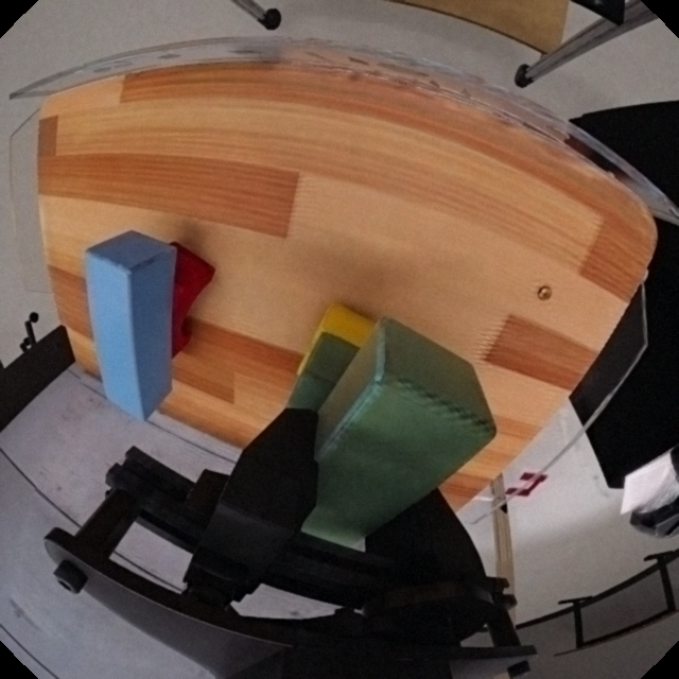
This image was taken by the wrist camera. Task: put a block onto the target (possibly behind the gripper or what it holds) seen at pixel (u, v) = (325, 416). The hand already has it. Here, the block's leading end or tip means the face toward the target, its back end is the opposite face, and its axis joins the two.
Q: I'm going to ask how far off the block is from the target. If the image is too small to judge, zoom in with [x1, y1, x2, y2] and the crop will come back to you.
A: [240, 230, 540, 530]
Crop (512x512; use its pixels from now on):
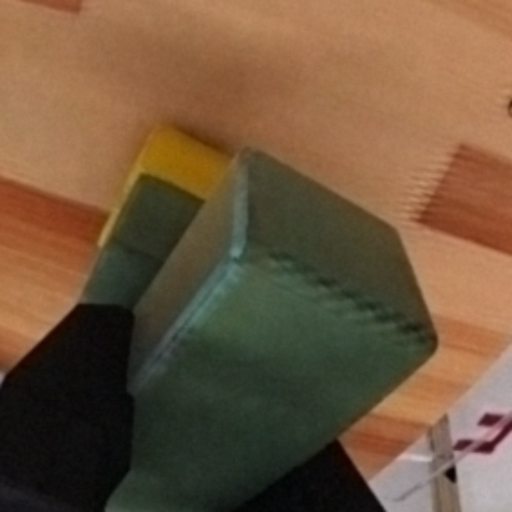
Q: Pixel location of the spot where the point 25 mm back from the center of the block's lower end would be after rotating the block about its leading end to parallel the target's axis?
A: [165, 465]
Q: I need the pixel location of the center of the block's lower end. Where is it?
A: [191, 355]
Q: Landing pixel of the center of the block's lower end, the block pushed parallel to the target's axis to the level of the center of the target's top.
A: [198, 326]
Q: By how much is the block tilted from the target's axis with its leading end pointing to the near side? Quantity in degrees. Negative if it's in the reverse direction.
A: -5
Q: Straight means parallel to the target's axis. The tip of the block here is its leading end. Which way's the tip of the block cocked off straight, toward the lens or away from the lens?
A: Away
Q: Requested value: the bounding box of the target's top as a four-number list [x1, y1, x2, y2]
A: [65, 240, 240, 380]
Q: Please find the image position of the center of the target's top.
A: [145, 318]
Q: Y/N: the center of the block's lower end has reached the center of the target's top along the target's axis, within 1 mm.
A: No
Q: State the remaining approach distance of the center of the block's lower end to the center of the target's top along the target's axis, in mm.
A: 8 mm
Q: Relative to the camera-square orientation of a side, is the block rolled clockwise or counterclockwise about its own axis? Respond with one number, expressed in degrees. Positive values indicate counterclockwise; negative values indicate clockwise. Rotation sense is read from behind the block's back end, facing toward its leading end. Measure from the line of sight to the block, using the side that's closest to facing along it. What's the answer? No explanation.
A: -24
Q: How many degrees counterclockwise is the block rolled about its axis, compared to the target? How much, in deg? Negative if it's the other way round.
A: -8
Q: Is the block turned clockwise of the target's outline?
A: Yes.
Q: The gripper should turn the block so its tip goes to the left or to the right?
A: So the tip goes to the right.
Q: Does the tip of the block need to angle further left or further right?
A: Further right
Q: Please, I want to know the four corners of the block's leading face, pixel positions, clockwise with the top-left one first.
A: [246, 136], [399, 226], [158, 474], [49, 429]
